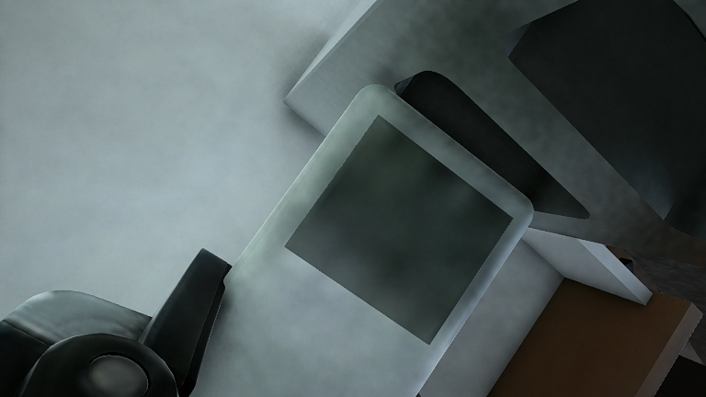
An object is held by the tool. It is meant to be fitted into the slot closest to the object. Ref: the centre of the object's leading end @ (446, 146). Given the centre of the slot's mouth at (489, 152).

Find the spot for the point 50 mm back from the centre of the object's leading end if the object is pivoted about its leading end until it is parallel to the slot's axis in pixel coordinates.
(303, 355)
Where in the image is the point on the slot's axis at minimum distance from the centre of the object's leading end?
(484, 159)
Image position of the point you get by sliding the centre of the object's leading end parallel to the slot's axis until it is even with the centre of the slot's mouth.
(451, 139)
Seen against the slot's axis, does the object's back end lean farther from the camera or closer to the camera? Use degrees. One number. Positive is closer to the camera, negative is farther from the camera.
-1.2
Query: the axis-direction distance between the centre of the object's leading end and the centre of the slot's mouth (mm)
1.8 mm
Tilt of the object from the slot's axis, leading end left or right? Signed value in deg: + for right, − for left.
+0.3
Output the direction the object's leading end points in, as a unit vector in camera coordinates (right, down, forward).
[0.58, -0.81, 0.08]
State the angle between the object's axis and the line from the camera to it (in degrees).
72.1°
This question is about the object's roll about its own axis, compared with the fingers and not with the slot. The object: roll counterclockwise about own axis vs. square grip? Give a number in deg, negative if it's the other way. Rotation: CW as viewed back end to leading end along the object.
+6.6
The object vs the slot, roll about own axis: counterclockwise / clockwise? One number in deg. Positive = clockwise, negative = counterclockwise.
-8.9
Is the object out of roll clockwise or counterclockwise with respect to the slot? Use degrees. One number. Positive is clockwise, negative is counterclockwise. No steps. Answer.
-8.9
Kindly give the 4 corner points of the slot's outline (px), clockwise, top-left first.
(387, 87), (435, 65), (600, 222), (525, 209)
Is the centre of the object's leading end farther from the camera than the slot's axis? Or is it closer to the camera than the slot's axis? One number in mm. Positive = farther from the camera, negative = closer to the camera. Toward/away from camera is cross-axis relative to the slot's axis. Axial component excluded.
+5.0
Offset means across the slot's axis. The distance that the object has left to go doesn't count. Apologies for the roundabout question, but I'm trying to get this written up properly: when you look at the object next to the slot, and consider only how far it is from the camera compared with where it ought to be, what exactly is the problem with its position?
It's too far from the camera
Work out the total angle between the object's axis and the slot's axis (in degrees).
1.2°
